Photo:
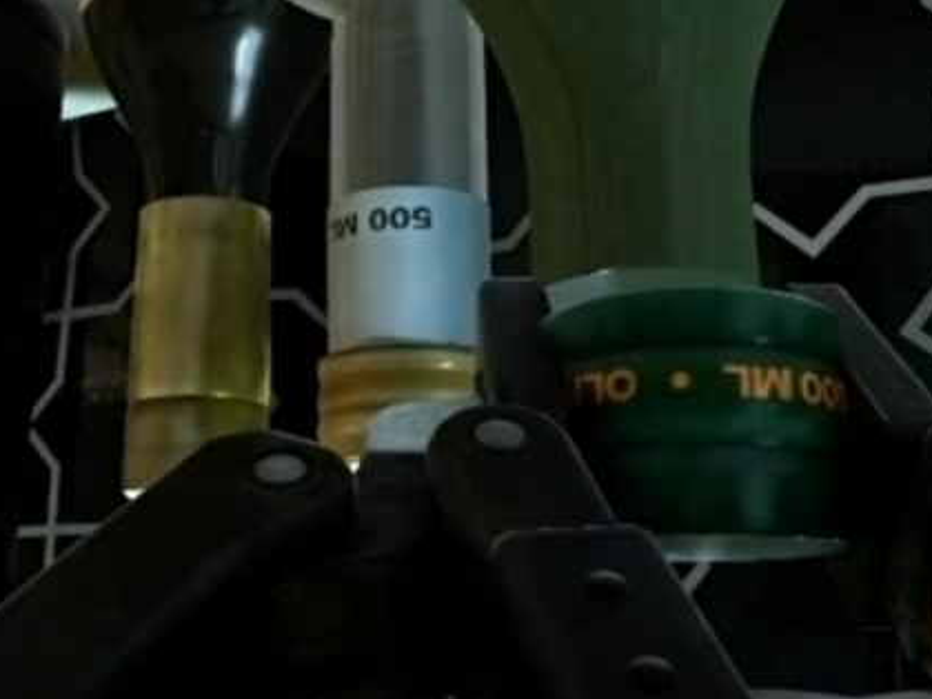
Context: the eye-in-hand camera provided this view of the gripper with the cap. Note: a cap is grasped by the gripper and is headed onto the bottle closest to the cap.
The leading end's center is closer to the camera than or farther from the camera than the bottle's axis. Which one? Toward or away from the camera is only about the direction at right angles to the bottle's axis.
closer
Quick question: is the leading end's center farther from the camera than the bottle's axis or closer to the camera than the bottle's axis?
closer
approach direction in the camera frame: [-0.01, -0.95, 0.32]
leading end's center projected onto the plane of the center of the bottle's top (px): (681, 272)
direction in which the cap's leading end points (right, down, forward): [0.01, -0.95, 0.33]
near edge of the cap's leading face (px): (684, 282)
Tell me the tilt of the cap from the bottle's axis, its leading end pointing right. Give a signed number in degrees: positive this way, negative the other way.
+1
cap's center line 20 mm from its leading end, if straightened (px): (698, 517)
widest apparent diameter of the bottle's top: 230 px
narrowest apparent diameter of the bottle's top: 53 px
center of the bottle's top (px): (645, 297)
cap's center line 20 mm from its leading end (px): (695, 517)
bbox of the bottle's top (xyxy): [532, 268, 761, 322]
